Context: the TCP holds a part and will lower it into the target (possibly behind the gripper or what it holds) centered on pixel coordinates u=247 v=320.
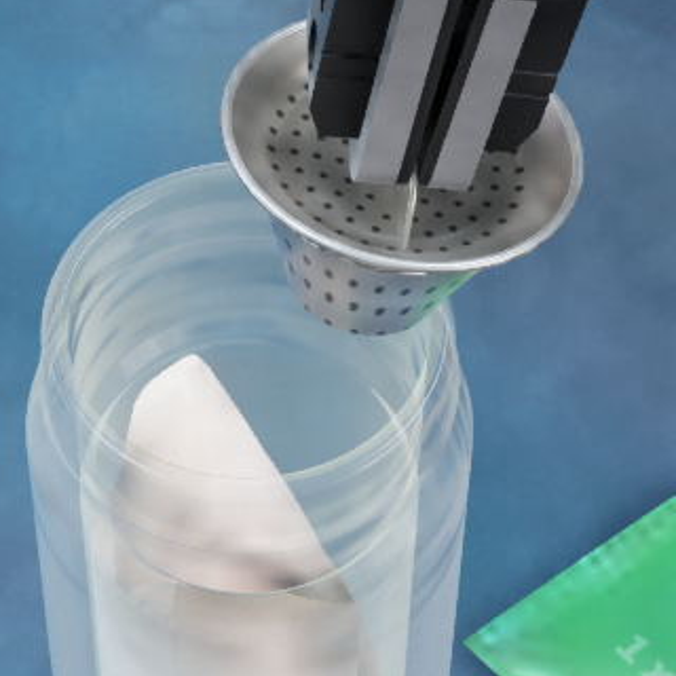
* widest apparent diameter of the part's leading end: 160 px
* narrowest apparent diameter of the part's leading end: 112 px
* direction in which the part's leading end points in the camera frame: [-0.10, 0.65, 0.75]
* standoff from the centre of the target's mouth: 4.9 mm
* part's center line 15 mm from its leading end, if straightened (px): (364, 211)
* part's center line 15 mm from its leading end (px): (384, 201)
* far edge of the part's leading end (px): (360, 222)
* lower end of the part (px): (361, 279)
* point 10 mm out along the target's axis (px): (247, 276)
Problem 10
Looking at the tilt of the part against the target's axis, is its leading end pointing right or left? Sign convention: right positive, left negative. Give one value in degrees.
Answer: -9
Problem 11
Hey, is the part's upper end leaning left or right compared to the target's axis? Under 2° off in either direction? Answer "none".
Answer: right
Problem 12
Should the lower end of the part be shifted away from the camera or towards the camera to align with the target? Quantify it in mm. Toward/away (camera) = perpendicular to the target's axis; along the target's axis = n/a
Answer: towards, 3.5 mm
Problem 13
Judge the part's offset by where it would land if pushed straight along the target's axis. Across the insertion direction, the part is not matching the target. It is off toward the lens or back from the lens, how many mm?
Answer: Back from the lens, 3.5 mm.
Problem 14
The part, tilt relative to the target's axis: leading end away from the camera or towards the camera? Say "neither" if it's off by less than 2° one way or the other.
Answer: towards
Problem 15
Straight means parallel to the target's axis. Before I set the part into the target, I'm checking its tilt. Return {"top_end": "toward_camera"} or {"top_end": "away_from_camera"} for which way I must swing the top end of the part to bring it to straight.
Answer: {"top_end": "toward_camera"}
